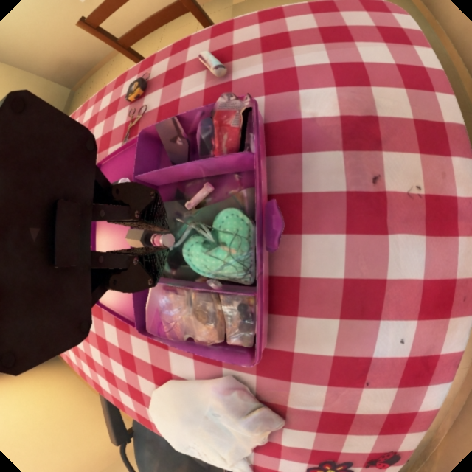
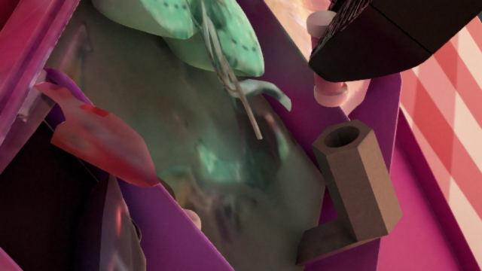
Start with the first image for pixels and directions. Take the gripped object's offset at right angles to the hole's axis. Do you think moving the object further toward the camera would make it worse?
Yes
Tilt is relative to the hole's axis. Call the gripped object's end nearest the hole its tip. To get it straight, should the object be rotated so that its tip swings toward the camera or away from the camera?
Toward the camera
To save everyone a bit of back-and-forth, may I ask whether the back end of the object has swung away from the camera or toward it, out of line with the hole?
Toward
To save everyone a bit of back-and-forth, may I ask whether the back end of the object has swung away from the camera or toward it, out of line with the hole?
Toward
